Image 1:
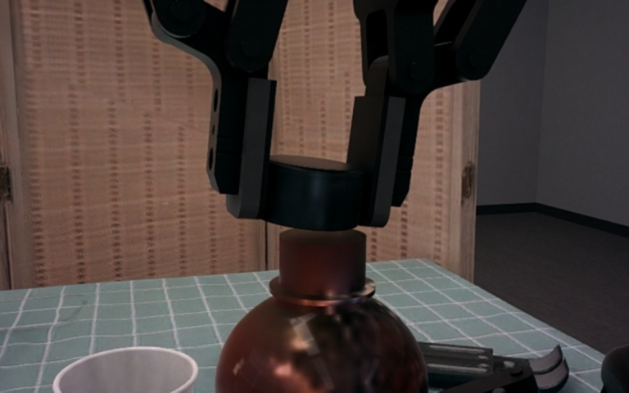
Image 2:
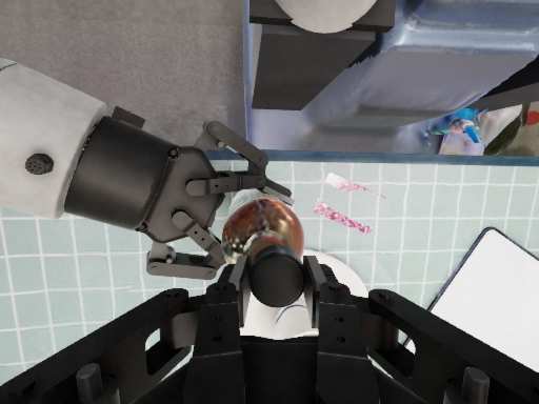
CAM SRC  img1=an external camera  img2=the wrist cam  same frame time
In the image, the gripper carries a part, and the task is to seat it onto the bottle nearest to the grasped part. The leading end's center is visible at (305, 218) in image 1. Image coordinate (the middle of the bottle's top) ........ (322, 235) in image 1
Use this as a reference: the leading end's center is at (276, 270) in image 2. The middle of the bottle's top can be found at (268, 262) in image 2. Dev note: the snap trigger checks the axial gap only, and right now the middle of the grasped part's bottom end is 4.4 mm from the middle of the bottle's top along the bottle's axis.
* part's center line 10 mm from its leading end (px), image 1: (309, 184)
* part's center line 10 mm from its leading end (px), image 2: (277, 276)
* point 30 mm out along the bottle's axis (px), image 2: (274, 284)
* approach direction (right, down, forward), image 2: [-0.10, -0.14, 0.99]
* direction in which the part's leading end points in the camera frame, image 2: [0.01, -0.10, 1.00]
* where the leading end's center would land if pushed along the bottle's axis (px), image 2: (275, 267)
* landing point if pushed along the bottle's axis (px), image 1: (305, 233)
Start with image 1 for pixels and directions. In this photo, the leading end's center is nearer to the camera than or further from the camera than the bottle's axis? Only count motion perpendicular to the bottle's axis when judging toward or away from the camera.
further
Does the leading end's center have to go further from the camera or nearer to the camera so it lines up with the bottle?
nearer
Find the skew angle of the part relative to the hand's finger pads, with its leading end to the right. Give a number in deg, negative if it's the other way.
0.6
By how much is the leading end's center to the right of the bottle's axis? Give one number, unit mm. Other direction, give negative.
-5
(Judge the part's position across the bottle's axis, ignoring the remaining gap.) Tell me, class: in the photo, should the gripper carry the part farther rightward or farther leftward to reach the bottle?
It should carry it farther rightward.
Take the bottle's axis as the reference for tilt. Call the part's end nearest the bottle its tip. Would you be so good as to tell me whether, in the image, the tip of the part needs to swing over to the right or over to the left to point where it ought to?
It needs to swing 6.5° over to the right.
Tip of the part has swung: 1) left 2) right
1
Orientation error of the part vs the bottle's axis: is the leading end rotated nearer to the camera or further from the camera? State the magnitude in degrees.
0.5° further
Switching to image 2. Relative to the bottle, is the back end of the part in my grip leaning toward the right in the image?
No
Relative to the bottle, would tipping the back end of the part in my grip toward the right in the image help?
Yes
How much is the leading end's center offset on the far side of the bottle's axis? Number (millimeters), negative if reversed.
4
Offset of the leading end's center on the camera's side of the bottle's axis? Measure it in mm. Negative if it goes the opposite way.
-4
